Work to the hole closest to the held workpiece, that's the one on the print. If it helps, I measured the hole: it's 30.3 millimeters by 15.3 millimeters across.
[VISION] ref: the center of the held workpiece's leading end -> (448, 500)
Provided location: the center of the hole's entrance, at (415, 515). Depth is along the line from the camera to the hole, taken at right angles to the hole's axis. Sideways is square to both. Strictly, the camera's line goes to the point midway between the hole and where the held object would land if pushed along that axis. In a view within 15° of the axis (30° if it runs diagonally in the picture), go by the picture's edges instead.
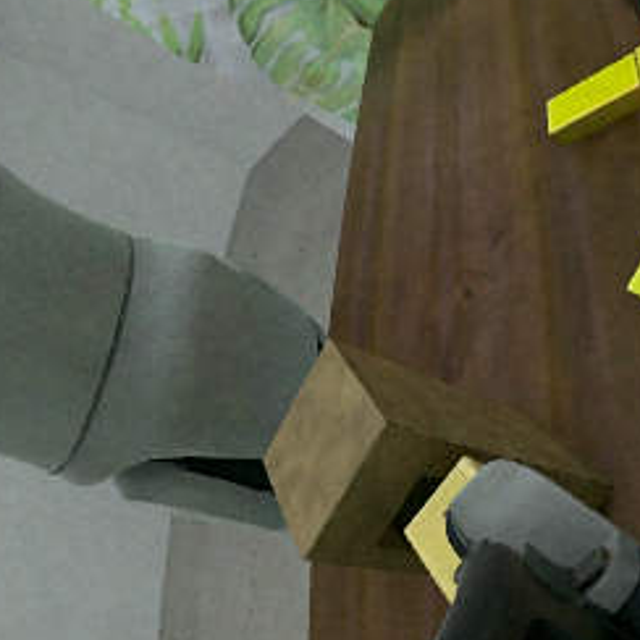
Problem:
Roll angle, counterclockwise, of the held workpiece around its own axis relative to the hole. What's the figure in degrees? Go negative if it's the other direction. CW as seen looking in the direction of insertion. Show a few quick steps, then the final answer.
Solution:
Across its leading end, its midline runs from (419, 536) to (479, 462)
Matched to the hole, that would run from (424, 537) to (474, 460)
So it's rolled about 8° clockwise
=> -8
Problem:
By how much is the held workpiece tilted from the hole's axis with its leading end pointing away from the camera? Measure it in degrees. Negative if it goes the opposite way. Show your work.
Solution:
Leading end at (448, 500)
10 mm back along its center line: (464, 521)
If it were straight, that would be at (465, 522)
The difference has a component of 0.7 px toward the camera
At about 2.1 px/mm, that's 0.7 / 2.1 = 0.3 mm
Its tail end leans asin(0.3 / 10) = 2° that way, so its leading end points away from the camera
=> 2
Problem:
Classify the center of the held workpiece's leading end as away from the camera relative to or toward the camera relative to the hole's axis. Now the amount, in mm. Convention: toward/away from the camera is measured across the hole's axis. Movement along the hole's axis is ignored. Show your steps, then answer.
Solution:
Leading end at (448, 500), hole at (415, 515)
Gap along the axis ≈ 11.0 mm
Pushed straight in, it lands at (432, 477)
Its miss has a component of 21.9 px toward the camera
Scale that way ≈ 2.09 px/mm
Offset = 21.9 / 2.09 = 10.5 mm
=> 10.5 mm toward
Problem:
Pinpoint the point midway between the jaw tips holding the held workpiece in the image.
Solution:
(515, 599)
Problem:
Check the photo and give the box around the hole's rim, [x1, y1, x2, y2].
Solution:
[374, 474, 457, 551]
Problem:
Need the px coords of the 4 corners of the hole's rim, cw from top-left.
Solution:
(421, 474), (457, 482), (410, 551), (374, 547)
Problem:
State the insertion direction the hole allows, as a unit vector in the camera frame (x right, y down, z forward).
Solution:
[-0.48, -0.43, 0.76]
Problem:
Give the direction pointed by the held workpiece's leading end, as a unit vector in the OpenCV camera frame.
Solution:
[-0.47, -0.40, 0.78]
